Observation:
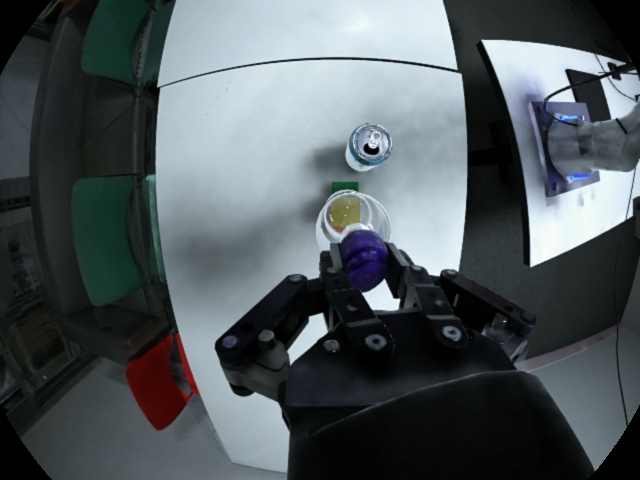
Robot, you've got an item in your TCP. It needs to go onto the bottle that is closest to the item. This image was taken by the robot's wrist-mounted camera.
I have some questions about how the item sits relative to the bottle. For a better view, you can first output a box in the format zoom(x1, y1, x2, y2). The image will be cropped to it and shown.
zoom(310, 200, 410, 300)
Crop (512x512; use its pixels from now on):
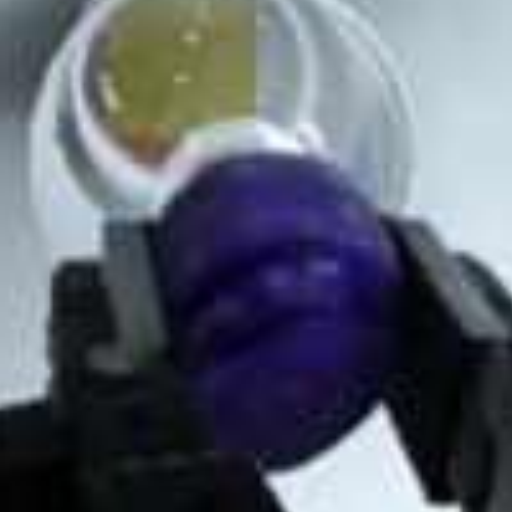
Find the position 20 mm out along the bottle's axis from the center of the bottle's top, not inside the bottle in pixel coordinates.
(260, 265)
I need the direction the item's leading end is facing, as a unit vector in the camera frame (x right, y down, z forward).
[-0.01, -0.55, 0.84]
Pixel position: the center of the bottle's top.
(247, 228)
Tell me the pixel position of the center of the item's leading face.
(264, 255)
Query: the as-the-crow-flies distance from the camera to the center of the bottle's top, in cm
18.2 cm
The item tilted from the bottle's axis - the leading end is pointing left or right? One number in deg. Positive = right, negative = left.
-4
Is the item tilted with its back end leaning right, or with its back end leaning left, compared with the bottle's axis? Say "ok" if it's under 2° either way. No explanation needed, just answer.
right
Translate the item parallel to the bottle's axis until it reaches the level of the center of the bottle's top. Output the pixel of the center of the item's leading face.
(254, 227)
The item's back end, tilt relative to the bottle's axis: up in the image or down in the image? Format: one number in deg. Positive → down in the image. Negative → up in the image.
+20
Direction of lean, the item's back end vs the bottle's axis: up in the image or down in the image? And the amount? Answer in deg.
down, 20°
